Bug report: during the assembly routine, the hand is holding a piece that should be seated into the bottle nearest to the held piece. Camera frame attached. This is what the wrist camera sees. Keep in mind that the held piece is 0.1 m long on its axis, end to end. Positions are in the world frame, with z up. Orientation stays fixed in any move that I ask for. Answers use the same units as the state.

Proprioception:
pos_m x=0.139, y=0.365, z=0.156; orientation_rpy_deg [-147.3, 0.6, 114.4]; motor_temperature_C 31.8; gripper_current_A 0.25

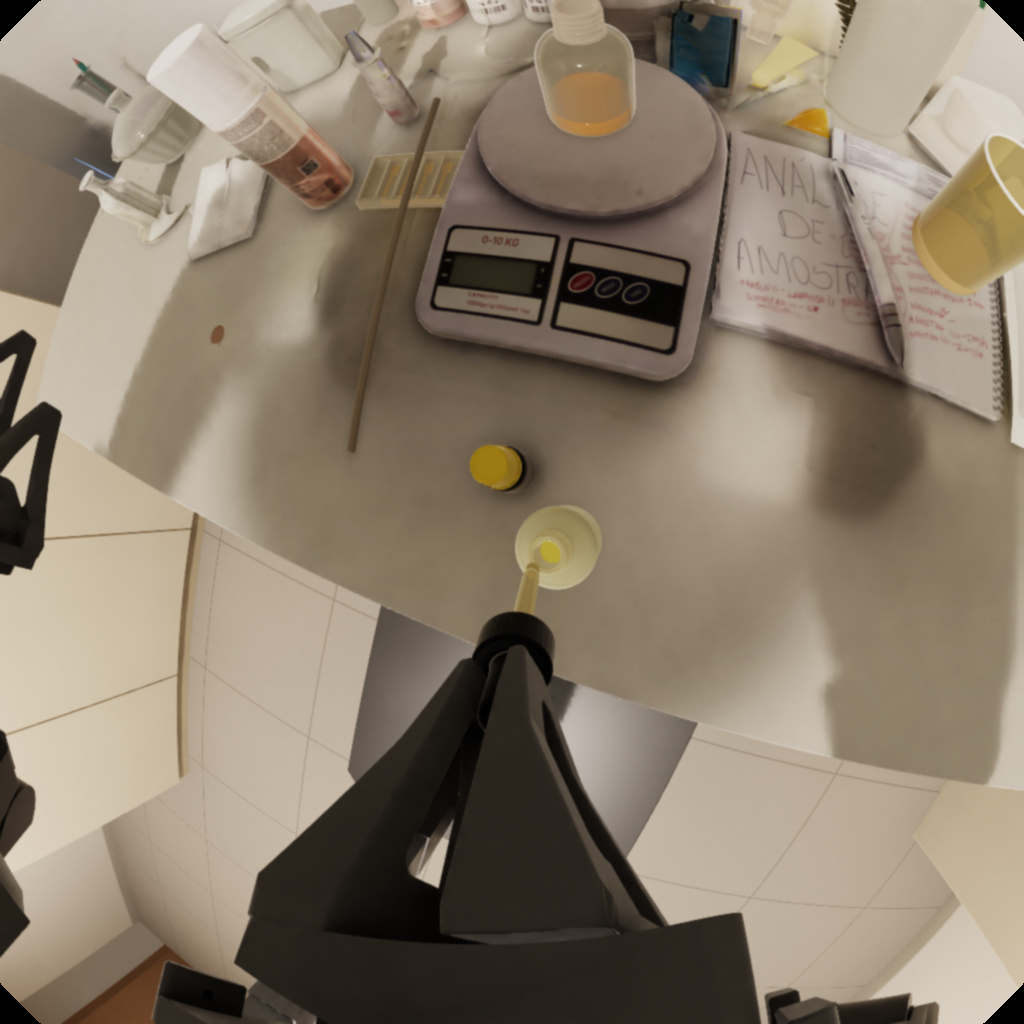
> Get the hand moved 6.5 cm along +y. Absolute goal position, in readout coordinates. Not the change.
x=0.139, y=0.430, z=0.156
